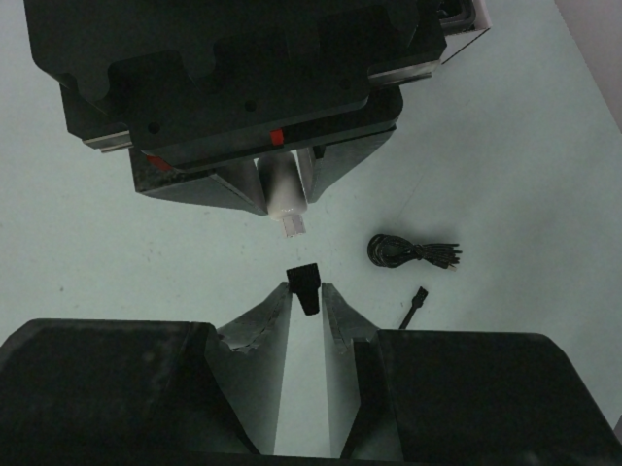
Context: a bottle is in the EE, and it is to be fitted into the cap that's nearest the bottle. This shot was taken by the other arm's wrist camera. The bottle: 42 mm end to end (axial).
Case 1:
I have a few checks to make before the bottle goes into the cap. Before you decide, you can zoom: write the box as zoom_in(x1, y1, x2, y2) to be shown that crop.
zoom_in(230, 150, 400, 320)
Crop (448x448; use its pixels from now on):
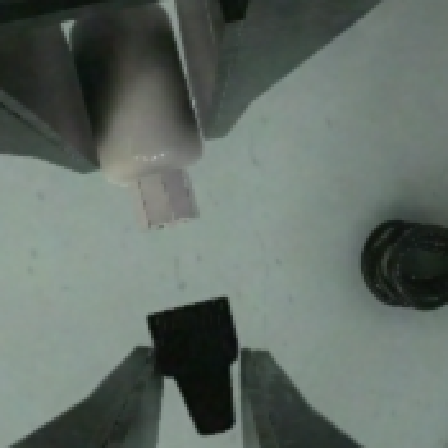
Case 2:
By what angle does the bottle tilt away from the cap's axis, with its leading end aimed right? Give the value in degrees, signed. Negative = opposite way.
1
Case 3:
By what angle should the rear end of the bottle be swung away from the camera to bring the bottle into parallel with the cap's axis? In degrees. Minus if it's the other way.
0
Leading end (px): (170, 224)
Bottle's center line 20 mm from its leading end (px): (144, 124)
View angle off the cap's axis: 89°
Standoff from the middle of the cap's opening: 15.5 mm
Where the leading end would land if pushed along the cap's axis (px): (189, 304)
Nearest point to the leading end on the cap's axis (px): (167, 225)
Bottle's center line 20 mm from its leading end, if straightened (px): (146, 123)
